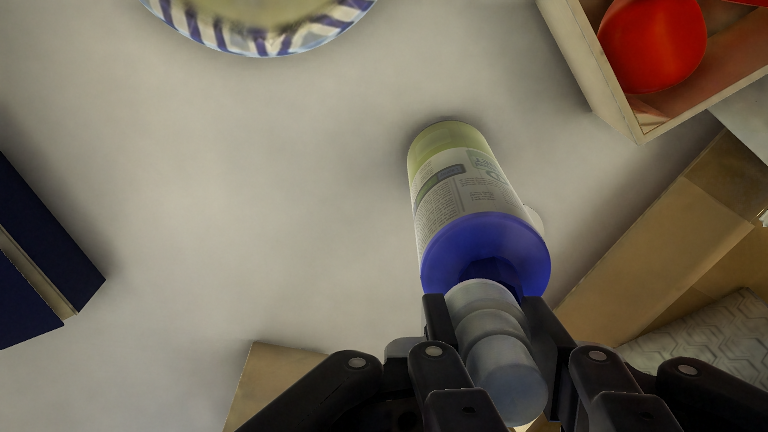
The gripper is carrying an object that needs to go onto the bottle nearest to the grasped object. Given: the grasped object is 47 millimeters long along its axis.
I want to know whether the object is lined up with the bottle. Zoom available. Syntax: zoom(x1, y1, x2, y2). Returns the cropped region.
zoom(350, 132, 650, 432)
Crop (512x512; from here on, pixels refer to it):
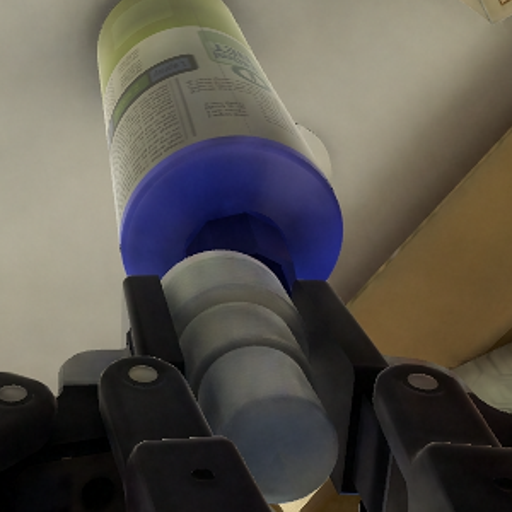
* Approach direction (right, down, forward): [0.00, -0.45, 0.89]
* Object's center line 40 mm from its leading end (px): x=263, y=423
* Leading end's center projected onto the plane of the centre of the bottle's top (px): x=208, y=280

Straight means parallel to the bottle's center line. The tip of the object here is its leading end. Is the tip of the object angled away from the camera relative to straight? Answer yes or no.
yes

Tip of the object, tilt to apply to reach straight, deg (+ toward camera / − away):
14°
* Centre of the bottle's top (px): x=247, y=292
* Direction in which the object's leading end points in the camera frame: [0.00, -0.21, 0.98]

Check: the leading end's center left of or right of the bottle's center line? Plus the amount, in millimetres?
Left, 7.0 mm

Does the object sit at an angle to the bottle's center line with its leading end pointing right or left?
Left

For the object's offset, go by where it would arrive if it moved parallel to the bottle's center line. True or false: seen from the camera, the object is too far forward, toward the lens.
True

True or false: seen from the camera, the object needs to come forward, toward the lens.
False
